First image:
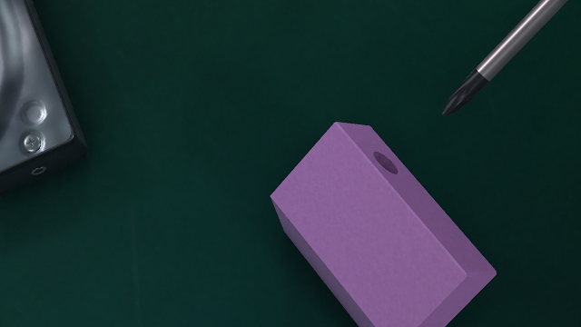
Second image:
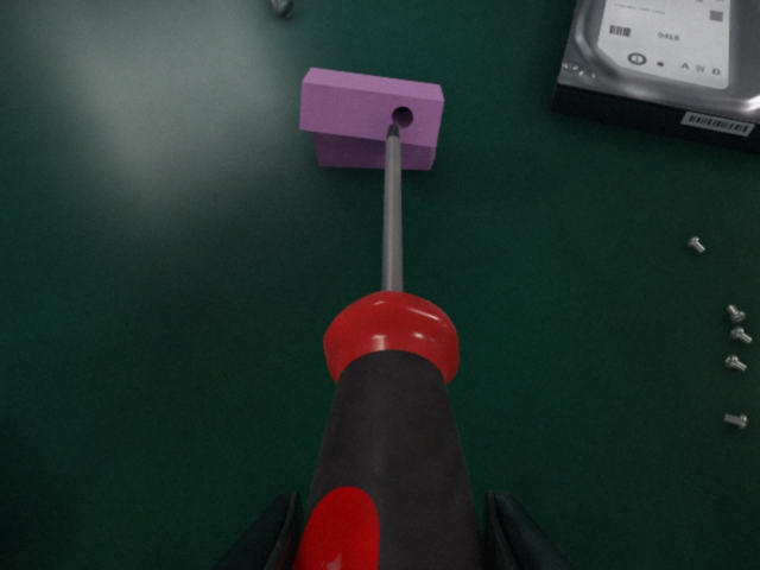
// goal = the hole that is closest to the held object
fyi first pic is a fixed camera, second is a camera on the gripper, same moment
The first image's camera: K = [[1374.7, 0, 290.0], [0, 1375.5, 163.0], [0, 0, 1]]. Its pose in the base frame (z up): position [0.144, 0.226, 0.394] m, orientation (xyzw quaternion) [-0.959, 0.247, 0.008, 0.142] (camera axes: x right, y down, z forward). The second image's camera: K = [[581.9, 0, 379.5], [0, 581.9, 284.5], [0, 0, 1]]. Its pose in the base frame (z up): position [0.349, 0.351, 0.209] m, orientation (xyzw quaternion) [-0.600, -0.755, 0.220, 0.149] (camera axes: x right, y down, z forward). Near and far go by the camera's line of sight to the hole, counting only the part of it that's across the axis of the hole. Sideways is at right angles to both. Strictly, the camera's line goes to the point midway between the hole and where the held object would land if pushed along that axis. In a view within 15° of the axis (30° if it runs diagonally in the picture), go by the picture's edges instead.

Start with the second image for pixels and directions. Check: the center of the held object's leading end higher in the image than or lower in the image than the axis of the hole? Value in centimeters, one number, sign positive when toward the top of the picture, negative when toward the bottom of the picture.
0.27
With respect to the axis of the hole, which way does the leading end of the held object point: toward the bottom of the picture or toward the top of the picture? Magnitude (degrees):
7° up
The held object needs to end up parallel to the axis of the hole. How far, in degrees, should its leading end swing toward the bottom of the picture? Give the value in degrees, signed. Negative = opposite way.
7
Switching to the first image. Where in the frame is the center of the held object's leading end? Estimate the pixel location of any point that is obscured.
[443, 114]
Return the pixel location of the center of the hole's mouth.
[385, 162]
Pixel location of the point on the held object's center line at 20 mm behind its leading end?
[500, 57]
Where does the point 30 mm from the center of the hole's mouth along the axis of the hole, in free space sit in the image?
[462, 78]
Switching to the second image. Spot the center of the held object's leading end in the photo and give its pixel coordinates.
[393, 125]
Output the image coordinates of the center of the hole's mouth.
[402, 117]
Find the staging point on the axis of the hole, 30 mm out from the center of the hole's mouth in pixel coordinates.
[403, 141]
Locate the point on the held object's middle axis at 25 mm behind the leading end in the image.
[392, 157]
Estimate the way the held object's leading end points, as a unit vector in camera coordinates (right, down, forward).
[0.03, -0.62, 0.79]
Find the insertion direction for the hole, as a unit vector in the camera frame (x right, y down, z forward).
[0.02, -0.51, 0.86]
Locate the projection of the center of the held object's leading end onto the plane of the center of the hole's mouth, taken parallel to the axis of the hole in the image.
[393, 110]
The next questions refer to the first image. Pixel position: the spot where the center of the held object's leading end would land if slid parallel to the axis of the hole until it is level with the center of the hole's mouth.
[390, 172]
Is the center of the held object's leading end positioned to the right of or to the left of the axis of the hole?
right
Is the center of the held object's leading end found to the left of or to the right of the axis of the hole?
right
